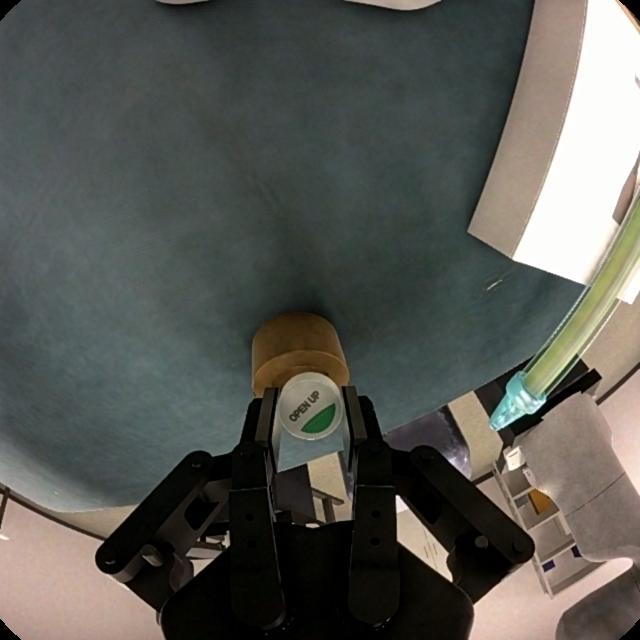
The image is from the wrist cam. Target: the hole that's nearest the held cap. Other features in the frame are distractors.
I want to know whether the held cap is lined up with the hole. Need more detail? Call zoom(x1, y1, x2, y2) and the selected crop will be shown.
zoom(220, 300, 360, 440)
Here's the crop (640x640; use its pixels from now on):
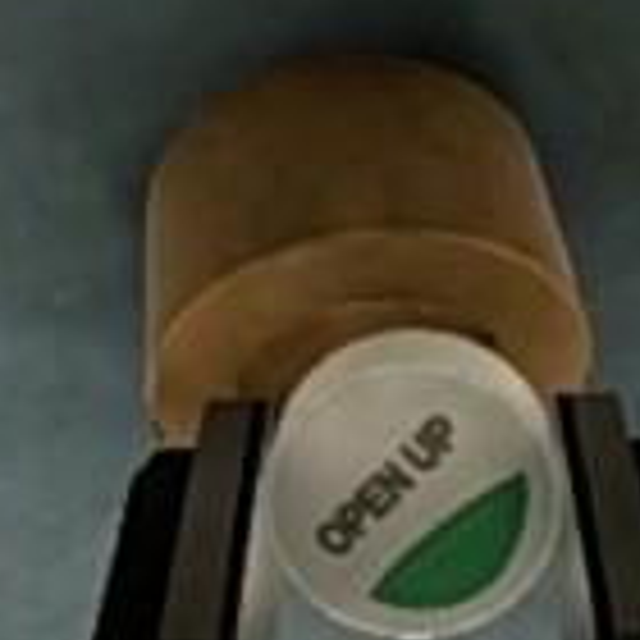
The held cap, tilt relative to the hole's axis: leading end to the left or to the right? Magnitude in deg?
4° right
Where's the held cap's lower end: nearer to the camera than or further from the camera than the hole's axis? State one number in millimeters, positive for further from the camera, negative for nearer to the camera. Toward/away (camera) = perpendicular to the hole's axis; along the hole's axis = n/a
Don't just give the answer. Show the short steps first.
Leading end at (414, 465), hole at (373, 395)
Gap along the axis ≈ 10.4 mm
Pushed straight in, it lands at (401, 394)
Its miss has a component of 2.7 px further from the camera
Scale that way ≈ 5.47 px/mm
Offset = 2.7 / 5.47 = 0.5 mm
=> 0.5
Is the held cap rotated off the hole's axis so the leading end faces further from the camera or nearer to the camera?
further
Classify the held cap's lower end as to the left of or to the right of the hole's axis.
right
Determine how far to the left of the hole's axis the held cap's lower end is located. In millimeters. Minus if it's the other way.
-3.2
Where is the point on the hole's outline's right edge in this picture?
(510, 372)
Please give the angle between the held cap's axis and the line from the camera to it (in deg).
18
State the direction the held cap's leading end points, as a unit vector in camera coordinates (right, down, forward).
[-0.02, -0.03, 1.00]
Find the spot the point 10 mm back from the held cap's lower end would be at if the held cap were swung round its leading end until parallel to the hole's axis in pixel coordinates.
(427, 539)
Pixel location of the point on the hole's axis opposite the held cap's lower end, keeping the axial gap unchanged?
(385, 467)
